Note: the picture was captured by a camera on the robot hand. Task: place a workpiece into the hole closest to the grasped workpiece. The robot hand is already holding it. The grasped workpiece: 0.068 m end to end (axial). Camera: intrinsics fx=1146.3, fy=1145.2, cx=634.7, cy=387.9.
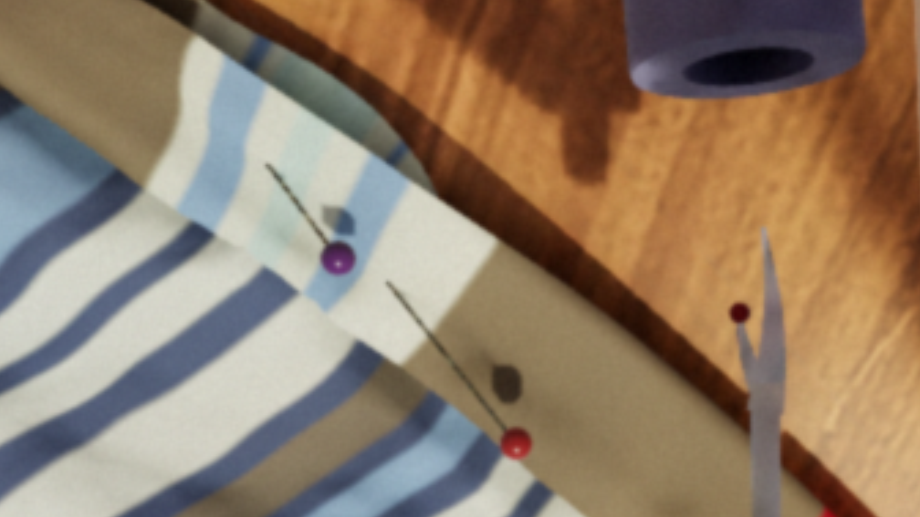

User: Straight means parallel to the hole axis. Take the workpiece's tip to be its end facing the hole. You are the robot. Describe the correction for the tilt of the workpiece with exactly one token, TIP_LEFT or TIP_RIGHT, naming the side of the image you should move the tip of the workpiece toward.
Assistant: TIP_LEFT

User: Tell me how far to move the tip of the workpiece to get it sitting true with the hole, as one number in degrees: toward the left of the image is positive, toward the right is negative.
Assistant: 4°
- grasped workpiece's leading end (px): [765, 227]
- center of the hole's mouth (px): [747, 68]
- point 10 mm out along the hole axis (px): [756, 179]
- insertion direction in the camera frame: [-0.08, -1.00, 0.00]
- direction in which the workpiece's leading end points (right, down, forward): [-0.01, -1.00, -0.03]
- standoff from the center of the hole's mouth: 14 mm
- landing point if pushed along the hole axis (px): [752, 64]
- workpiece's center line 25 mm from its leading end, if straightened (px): [788, 509]
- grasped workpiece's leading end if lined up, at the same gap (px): [760, 229]
